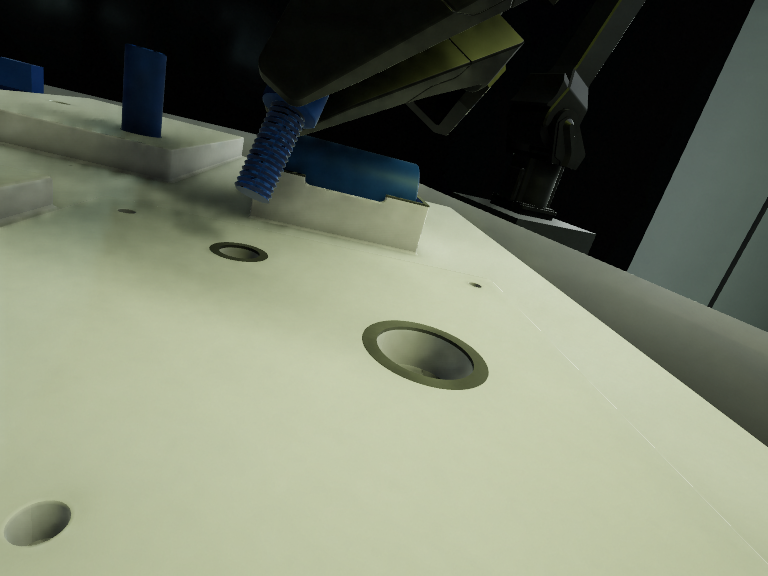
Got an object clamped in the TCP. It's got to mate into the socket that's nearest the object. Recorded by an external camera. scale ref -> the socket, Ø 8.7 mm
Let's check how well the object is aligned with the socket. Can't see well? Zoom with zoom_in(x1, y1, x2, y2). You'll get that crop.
zoom_in(160, 40, 430, 310)
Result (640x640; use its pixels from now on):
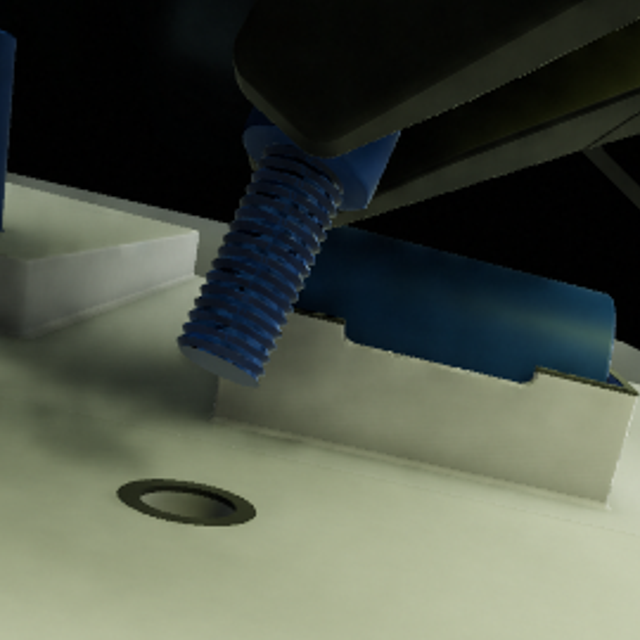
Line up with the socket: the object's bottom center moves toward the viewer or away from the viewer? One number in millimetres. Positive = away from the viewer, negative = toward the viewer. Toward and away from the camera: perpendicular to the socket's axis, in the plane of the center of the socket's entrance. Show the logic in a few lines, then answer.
Bottom at (217, 366), socket at (188, 501)
Gap along the axis ≈ 13.2 mm
Pushed straight in, it lands at (197, 502)
Its miss has a component of 0.5 px away from the viewer
Scale that way ≈ 3.32 px/mm
Offset = 0.5 / 3.32 = 0.2 mm
Final answer: -0.2
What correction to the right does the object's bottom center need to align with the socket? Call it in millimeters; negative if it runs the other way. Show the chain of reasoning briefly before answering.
Bottom at (217, 366), socket at (188, 501)
Gap along the axis ≈ 13.2 mm
Pushed straight in, it lands at (197, 502)
Its miss has a component of 8.5 px to the right
Scale that way ≈ 11.15 px/mm
Offset = 8.5 / 11.15 = 0.8 mm
Final answer: -0.8
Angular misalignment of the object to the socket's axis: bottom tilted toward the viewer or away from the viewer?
toward
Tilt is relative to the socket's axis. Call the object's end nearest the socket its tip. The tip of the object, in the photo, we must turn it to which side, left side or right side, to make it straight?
right
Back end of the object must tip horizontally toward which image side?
Left
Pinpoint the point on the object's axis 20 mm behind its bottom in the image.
(304, 174)
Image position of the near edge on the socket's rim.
(186, 516)
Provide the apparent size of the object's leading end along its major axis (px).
96 px
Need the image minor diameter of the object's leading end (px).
18 px
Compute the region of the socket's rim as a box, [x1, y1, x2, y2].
[139, 485, 235, 518]
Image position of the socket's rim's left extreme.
(138, 493)
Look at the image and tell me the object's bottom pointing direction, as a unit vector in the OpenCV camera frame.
[-0.37, 0.92, -0.13]
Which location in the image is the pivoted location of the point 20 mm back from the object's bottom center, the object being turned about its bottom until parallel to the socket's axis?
(251, 132)
